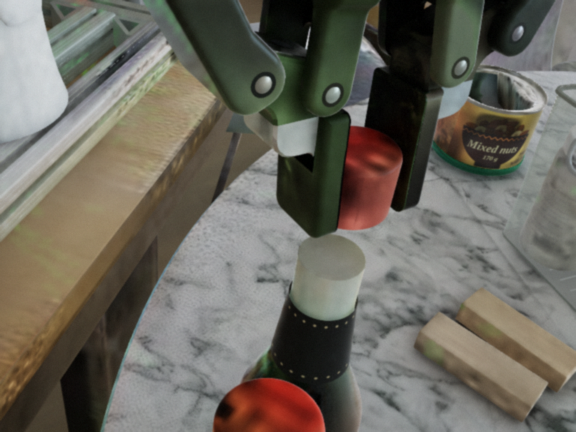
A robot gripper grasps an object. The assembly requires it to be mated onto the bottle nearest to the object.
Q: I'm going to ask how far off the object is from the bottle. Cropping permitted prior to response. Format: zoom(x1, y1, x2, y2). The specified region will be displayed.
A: zoom(180, 130, 430, 380)
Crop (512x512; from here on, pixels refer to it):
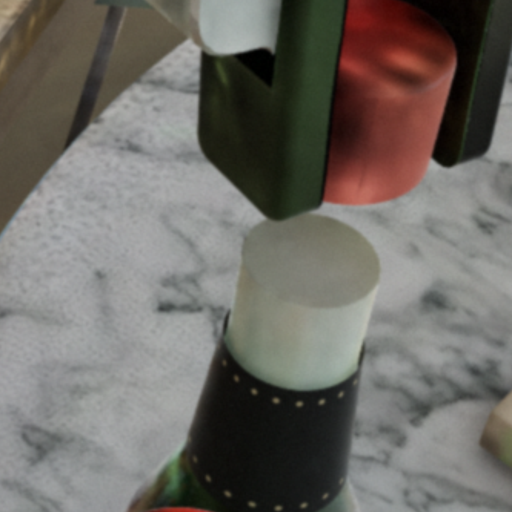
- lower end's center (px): x=341, y=148
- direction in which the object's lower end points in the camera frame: [-0.08, 0.77, 0.64]
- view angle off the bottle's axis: 48°
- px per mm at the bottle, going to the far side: 4.4
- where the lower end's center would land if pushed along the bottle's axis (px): x=317, y=252

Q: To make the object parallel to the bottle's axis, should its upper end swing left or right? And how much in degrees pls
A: right, 2°

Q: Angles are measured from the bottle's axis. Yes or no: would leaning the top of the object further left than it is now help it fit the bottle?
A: no

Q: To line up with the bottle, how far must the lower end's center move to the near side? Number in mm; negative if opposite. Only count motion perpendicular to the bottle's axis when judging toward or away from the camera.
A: 1.6

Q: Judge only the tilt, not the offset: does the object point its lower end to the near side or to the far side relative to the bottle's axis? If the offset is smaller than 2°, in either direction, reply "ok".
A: ok

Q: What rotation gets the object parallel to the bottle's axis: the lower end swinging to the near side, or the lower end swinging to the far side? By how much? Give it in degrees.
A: near side, 1°

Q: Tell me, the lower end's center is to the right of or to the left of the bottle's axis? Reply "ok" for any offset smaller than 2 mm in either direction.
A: ok
